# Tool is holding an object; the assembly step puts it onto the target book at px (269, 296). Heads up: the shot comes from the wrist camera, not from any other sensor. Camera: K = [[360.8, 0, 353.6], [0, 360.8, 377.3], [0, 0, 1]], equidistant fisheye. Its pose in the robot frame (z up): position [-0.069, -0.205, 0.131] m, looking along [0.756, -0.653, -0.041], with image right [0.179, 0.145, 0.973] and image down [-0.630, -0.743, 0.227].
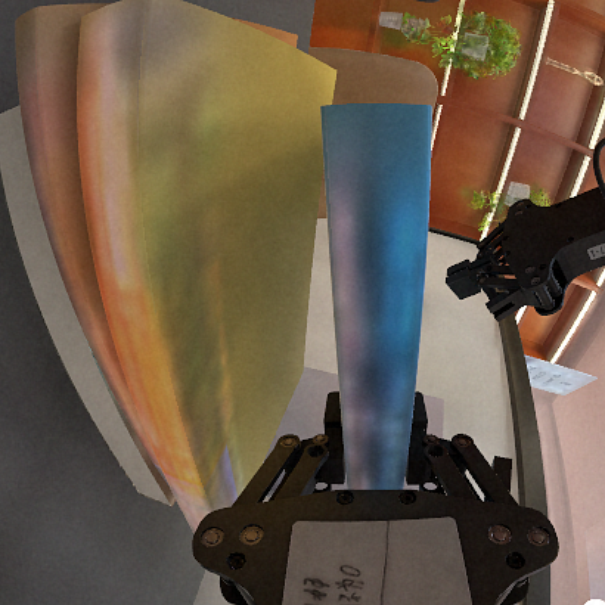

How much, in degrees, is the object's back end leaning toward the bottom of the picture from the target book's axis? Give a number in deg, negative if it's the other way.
-13
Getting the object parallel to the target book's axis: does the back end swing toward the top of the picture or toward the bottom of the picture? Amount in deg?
13 degrees down
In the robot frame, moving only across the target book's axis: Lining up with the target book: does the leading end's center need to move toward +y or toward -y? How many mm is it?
34.8 mm +y
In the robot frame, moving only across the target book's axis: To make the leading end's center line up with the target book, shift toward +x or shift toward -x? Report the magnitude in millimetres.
16.7 mm -x
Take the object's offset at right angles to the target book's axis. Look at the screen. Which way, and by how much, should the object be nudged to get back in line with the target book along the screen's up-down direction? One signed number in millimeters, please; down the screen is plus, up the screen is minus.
-19.2 mm
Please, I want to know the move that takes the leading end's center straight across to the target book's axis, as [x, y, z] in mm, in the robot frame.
[-16.7, 34.8, 0.0]
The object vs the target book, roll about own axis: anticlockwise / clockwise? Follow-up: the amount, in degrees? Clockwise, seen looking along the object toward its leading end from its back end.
1 degree clockwise
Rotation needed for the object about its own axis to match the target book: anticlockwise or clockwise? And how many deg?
1 degree anticlockwise
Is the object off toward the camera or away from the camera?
away from the camera
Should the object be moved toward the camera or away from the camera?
toward the camera
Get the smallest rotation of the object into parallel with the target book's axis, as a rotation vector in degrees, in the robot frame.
[10, -8, 0]
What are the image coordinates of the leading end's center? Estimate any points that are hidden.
[354, 355]
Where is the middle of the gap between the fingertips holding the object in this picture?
[375, 413]
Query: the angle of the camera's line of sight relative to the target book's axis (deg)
72
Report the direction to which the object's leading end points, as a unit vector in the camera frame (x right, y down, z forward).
[-1.00, 0.00, 0.05]
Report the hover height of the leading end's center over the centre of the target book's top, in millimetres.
40.8
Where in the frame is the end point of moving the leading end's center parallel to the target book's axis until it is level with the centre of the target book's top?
[280, 338]
